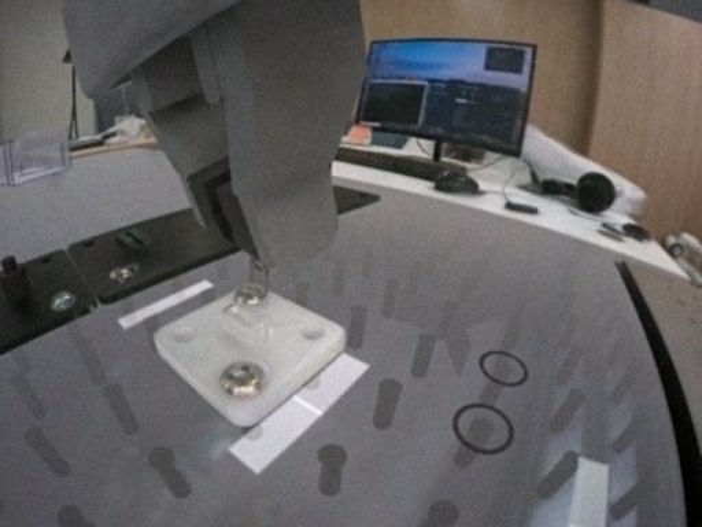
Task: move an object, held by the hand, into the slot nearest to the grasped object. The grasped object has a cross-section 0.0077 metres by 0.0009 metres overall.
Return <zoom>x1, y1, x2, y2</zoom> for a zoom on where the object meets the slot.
<zoom>180, 210, 320, 350</zoom>
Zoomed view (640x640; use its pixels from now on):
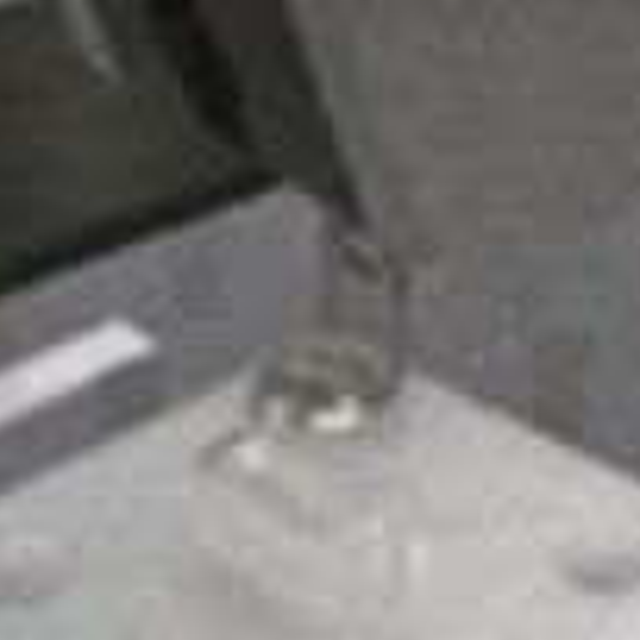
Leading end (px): (361, 404)
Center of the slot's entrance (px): (298, 476)
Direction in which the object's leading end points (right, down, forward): [-0.14, 0.92, 0.36]
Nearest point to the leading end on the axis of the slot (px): (294, 430)
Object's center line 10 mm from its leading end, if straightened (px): (353, 244)
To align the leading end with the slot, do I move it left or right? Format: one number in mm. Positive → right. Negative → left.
-3.9
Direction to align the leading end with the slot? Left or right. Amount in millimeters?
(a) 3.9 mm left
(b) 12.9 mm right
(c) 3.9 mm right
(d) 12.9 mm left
a
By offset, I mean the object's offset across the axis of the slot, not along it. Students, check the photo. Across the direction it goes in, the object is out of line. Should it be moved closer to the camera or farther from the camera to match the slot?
Closer
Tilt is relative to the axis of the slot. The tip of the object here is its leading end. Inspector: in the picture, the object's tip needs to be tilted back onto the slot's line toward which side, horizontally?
Right
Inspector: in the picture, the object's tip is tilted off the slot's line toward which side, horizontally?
Left
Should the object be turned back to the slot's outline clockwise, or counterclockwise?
counterclockwise
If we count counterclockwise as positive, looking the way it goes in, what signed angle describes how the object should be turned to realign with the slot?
9.3°
